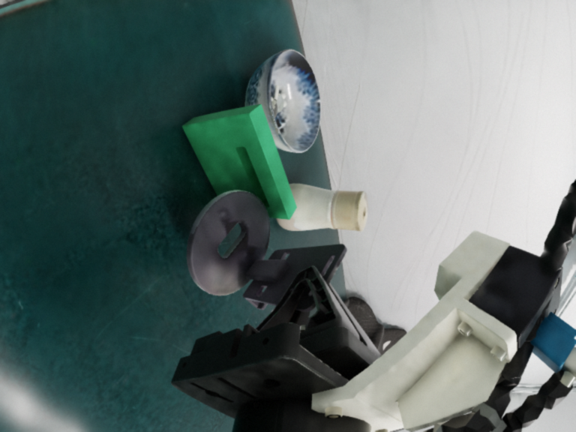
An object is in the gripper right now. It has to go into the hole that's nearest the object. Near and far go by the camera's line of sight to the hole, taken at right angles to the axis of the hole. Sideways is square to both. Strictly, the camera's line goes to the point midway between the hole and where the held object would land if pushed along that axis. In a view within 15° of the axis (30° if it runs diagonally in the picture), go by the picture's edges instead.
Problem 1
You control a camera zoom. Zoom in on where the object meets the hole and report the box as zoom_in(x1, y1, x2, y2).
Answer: zoom_in(140, 90, 350, 300)
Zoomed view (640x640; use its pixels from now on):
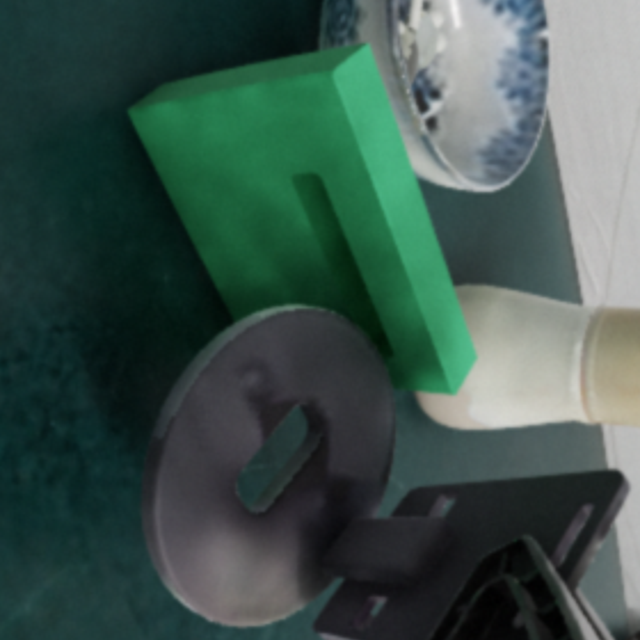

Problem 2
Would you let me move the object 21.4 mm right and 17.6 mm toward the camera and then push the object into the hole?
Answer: No. That move goes the wrong way. Swing the object's rear end 4° right and 8° toward the camera, pivoting on its leading end. Shift the object 21.4 mm left and 17.6 mm toward the camera. Then slide it straight in.
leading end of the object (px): (376, 357)
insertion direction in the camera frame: [0.41, -0.68, 0.61]
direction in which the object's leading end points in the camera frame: [0.51, -0.69, 0.51]
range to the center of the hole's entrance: 22.4 cm
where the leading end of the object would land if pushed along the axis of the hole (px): (382, 348)
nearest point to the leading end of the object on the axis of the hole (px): (338, 280)
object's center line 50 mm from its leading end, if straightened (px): (286, 488)
